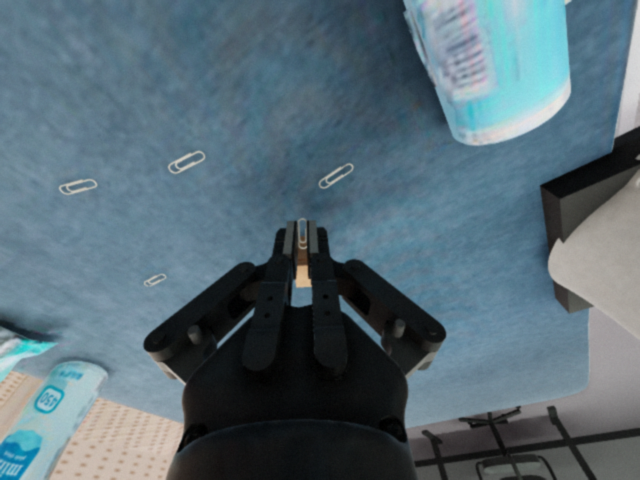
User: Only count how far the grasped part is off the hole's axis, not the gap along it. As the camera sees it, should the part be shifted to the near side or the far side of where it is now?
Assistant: the near side
